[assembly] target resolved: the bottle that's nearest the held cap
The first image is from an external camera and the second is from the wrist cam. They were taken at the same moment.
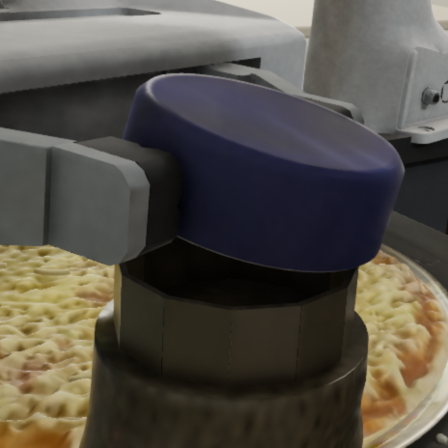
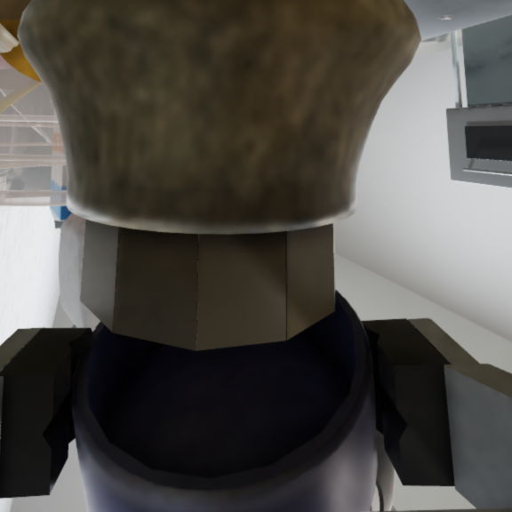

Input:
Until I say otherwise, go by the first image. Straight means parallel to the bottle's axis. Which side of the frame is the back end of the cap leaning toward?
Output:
Right
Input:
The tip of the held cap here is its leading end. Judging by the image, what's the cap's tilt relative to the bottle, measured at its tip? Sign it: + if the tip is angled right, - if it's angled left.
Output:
-13°
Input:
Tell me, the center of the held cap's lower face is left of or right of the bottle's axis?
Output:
right
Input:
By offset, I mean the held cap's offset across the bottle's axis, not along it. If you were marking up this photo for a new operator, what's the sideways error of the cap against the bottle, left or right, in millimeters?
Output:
Right, 1.4 mm
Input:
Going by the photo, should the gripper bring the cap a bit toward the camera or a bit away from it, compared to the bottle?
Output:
A bit toward the camera, 1.8 mm.
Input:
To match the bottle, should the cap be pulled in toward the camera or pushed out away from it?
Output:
Pulled in
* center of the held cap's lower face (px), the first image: (247, 208)
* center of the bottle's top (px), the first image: (238, 255)
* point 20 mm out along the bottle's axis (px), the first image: (243, 164)
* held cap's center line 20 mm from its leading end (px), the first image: (275, 118)
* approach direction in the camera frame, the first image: [-0.08, 0.96, 0.27]
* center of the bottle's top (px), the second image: (212, 276)
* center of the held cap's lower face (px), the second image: (222, 328)
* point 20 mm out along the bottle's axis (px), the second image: (209, 382)
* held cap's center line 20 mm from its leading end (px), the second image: (230, 420)
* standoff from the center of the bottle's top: 10.0 mm
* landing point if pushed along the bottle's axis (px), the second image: (223, 276)
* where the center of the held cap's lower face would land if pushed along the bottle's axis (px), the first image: (245, 252)
